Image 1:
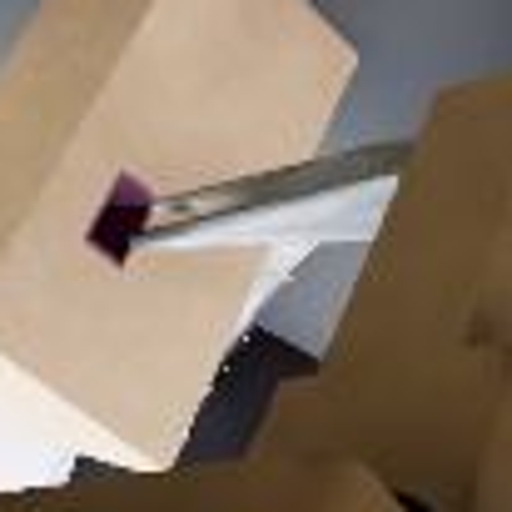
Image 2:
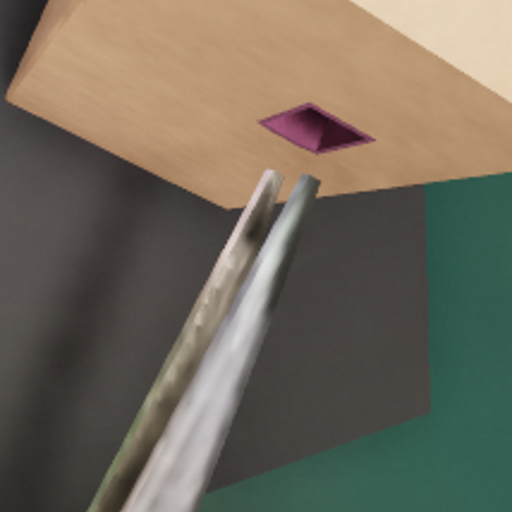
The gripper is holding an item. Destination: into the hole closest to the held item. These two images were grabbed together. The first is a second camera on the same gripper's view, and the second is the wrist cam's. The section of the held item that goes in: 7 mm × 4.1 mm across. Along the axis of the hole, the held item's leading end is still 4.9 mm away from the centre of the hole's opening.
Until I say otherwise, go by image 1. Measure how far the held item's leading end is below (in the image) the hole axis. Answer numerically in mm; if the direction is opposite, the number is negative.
1
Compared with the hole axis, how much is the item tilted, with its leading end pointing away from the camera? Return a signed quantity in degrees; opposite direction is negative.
-4
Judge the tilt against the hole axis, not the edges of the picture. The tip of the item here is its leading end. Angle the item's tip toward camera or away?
away
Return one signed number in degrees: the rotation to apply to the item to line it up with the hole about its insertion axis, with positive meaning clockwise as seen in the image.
-11
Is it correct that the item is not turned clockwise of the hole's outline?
No
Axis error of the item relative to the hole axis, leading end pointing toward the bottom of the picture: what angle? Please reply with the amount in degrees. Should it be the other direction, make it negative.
6
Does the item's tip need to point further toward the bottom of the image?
No
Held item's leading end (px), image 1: (143, 223)
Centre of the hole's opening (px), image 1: (122, 219)
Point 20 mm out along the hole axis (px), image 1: (212, 221)
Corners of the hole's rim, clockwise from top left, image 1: (122, 175), (154, 202), (121, 263), (88, 237)
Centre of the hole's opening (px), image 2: (312, 131)
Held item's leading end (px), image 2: (293, 174)
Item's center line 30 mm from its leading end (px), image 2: (164, 462)
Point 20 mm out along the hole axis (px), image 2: (237, 322)
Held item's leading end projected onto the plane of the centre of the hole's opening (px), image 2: (311, 128)
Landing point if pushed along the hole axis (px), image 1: (122, 223)
